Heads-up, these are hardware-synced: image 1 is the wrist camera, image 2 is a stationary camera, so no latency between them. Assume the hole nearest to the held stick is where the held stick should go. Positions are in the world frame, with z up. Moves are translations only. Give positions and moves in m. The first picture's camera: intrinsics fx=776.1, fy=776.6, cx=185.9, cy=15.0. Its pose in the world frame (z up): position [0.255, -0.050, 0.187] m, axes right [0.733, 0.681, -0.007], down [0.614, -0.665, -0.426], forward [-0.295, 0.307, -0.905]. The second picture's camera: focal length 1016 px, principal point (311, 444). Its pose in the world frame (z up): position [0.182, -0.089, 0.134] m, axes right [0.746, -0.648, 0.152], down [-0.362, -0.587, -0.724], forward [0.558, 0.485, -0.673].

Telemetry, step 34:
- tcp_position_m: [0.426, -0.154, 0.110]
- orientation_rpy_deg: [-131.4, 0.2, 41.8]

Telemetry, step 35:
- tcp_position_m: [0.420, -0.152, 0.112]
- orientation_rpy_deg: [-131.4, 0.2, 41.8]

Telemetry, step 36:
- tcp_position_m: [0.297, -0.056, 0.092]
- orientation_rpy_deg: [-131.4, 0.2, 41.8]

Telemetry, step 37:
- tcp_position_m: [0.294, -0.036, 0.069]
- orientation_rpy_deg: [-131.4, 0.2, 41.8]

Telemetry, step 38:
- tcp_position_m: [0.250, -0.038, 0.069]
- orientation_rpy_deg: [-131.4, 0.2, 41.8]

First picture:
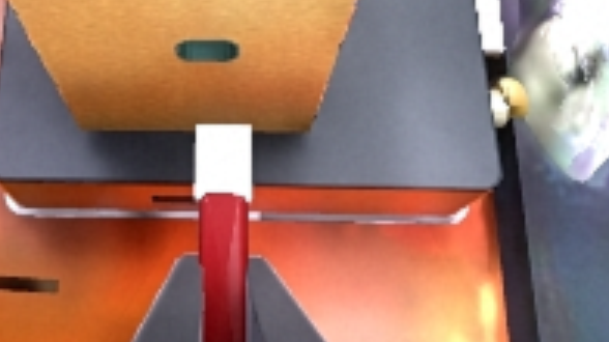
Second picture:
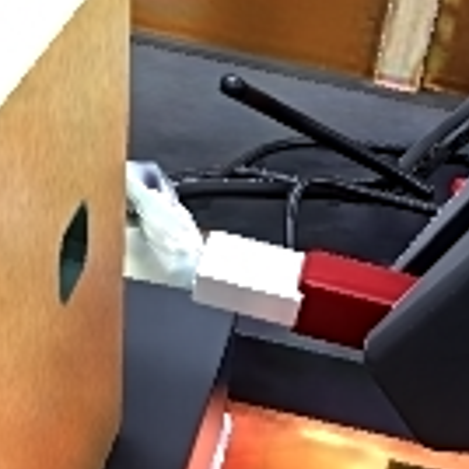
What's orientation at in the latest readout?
[-131.4, 0.2, 41.8]
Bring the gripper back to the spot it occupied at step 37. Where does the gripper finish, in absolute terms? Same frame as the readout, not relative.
[0.294, -0.036, 0.069]
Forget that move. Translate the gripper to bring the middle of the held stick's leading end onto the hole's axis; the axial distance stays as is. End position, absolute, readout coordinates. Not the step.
[0.248, -0.040, 0.069]
